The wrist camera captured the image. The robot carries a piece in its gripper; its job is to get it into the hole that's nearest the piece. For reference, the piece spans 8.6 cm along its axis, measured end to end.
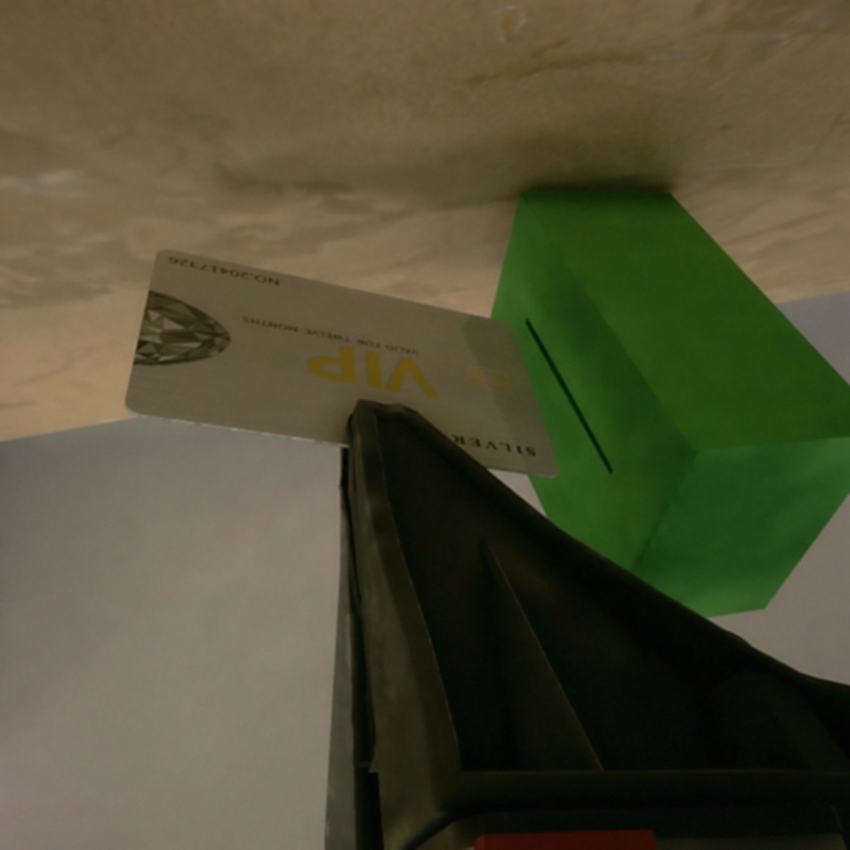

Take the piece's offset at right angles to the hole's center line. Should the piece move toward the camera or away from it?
away
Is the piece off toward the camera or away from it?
toward
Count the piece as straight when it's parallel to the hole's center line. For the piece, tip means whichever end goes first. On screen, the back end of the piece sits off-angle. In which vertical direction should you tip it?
Down
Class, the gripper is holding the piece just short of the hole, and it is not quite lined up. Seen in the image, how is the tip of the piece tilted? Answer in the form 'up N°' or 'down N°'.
down 13°
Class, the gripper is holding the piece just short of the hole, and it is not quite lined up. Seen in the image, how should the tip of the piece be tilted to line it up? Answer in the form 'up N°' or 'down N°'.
up 13°
